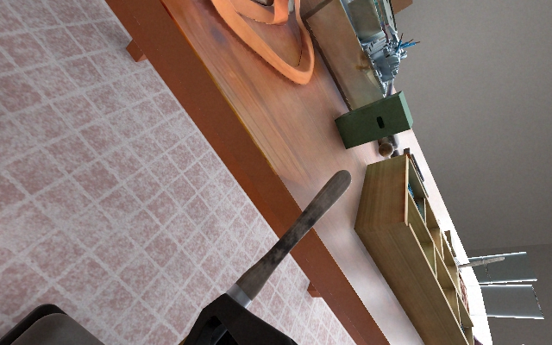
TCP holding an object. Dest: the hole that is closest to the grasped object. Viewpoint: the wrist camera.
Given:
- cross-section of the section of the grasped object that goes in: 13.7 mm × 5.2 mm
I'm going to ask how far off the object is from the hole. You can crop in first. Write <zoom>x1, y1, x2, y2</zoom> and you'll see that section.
<zoom>250, 100, 420, 270</zoom>
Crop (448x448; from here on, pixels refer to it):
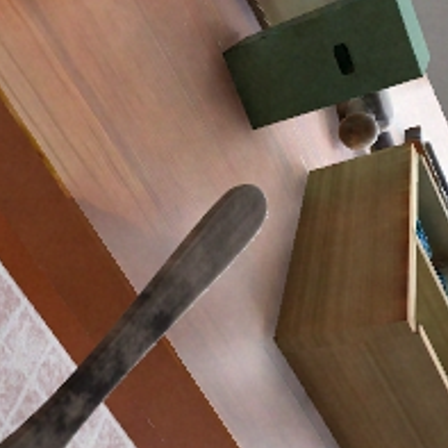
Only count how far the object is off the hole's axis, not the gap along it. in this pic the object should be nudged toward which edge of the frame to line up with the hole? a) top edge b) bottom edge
b
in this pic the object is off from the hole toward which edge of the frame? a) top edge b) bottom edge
a
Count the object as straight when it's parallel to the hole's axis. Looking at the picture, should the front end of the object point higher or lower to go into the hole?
lower
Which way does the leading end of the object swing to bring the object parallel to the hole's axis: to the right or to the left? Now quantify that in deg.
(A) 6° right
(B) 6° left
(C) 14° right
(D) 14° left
D
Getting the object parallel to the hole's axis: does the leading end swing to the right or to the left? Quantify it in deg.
left, 14°
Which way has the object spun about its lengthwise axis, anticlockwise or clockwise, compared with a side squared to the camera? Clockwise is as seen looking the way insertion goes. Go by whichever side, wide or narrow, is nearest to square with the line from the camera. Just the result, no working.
clockwise
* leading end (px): [258, 193]
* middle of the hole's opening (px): [343, 59]
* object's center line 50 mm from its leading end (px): [145, 322]
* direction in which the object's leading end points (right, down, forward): [0.66, -0.60, 0.46]
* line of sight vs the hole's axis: 15°
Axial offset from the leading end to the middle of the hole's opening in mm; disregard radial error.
Hard to tell from this far: about 156 to 193 mm. A closer look would settle it.
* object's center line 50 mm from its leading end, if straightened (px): [194, 282]
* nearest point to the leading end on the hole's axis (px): [233, 201]
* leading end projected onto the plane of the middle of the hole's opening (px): [359, 53]
